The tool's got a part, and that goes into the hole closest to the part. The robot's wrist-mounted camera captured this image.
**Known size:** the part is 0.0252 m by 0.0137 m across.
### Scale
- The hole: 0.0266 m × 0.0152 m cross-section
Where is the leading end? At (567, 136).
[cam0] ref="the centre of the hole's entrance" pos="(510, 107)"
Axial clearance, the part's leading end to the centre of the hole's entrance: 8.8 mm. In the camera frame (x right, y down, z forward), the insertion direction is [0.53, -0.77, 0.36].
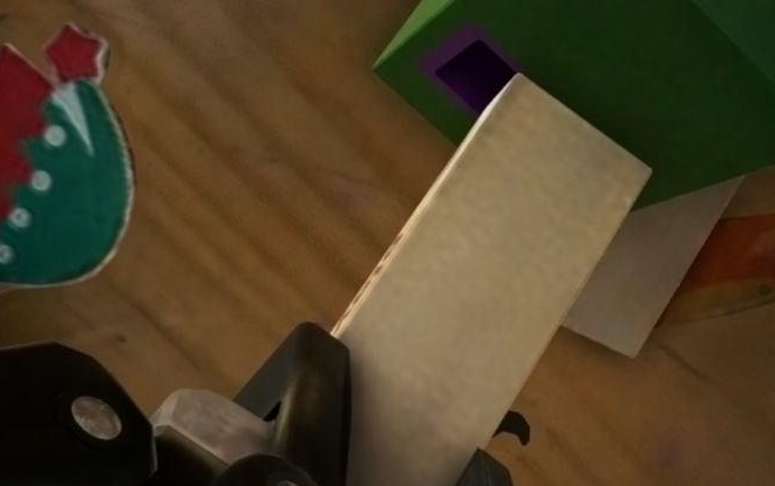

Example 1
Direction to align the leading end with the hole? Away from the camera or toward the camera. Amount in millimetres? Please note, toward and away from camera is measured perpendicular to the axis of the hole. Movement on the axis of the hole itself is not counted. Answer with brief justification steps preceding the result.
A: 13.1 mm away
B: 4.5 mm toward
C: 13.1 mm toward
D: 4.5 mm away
Leading end at (567, 136), hole at (510, 107)
Gap along the axis ≈ 8.8 mm
Pushed straight in, it lands at (591, 96)
Its miss has a component of 50.3 px toward the camera
Scale that way ≈ 3.84 px/mm
Offset = 50.3 / 3.84 = 13.1 mm
So: A
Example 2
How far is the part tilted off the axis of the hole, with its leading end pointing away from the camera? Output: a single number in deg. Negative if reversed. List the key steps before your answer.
Leading end at (567, 136)
50 mm back along its center line: (396, 400)
If it were straight, that would be at (408, 397)
The difference has a component of 10.1 px away from the camera
At about 2.2 px/mm, that's 10.1 / 2.2 = 4.6 mm
Its back end leans asin(4.6 / 50) = 5° that way, so its leading end points toward the camera
So: -5
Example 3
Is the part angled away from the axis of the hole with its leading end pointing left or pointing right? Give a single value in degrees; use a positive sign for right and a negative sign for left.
+1
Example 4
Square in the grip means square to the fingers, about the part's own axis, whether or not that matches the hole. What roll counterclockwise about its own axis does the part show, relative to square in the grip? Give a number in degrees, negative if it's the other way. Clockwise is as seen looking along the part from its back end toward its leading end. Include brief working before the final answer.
Across its leading end, its midline runs from (502, 88) to (632, 183)
Square in the fingers, that would run from (509, 83) to (623, 187)
So it's rolled about 11° counterclockwise
So: +11
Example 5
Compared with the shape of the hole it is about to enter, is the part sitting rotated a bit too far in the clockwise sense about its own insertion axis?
No
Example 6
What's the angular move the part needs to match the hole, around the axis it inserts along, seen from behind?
12 degrees clockwise
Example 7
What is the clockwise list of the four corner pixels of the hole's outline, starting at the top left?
(433, 72), (479, 38), (592, 144), (538, 169)
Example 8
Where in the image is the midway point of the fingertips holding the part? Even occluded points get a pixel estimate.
(359, 439)
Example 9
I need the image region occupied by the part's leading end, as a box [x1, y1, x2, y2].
[486, 69, 655, 196]
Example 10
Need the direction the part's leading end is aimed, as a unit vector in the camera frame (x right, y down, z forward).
[0.56, -0.79, 0.27]
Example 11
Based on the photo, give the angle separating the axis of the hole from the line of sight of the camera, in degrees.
54 degrees
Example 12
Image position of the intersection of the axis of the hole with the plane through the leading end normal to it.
(487, 143)
